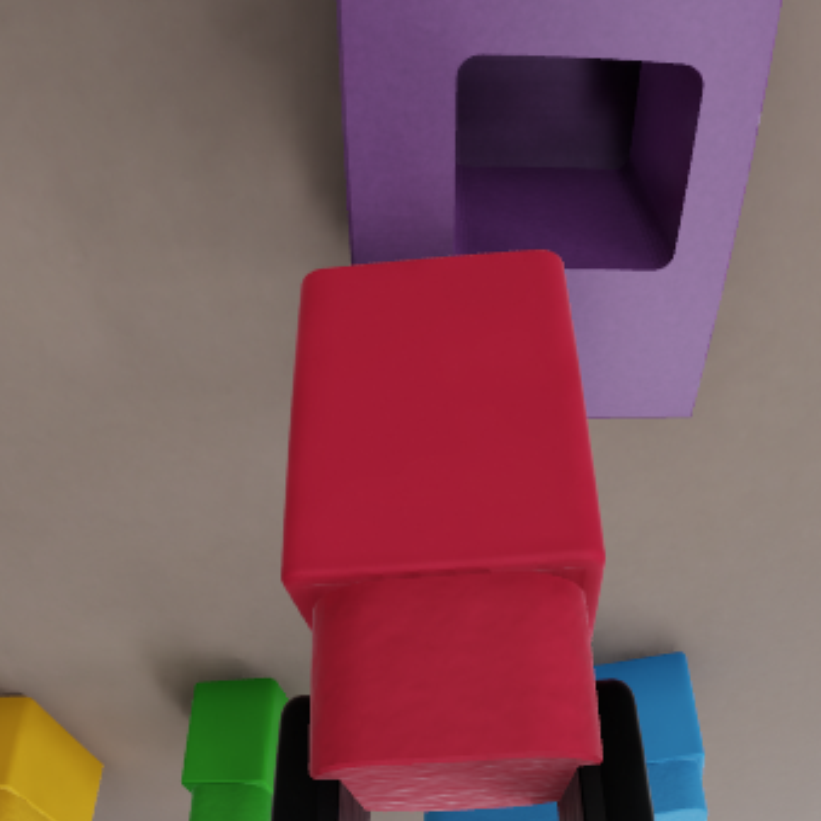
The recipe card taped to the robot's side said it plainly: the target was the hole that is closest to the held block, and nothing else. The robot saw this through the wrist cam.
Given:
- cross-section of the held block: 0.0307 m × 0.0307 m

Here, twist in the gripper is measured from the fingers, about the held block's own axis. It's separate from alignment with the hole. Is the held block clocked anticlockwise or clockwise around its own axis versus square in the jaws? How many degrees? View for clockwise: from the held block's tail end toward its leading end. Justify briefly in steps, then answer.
Across its leading end, its midline runs from (321, 353) to (561, 333)
Square in the fingers, that would run from (321, 349) to (561, 337)
So it's rolled about 3° anticlockwise
=> 3° anticlockwise

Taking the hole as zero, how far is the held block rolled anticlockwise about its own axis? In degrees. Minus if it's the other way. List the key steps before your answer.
Across its leading end, its midline runs from (321, 353) to (561, 333)
Matched to the hole, that would run from (320, 346) to (560, 341)
So it's rolled about 6° anticlockwise
=> +6

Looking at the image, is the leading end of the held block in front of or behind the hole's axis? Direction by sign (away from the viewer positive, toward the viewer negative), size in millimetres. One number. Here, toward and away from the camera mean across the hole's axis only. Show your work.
Leading end at (440, 343), hole at (574, 169)
Gap along the axis ≈ 15.4 mm
Pushed straight in, it lands at (439, 277)
Its miss has a component of 87.4 px away from the viewer
Scale that way ≈ 6.34 px/mm
Offset = 87.4 / 6.34 = 13.8 mm
=> +13.8

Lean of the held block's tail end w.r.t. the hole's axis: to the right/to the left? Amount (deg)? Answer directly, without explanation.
1° left

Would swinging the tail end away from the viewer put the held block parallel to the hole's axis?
no

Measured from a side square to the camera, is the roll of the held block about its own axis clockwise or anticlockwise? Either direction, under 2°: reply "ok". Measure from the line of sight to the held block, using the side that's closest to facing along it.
anticlockwise

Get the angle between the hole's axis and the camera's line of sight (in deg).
27

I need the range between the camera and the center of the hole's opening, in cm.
11.5 cm

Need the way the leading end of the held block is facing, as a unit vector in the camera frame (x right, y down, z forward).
[-0.04, -0.82, 0.57]

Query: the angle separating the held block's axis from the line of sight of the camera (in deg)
49

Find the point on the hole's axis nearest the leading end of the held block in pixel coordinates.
(593, 227)
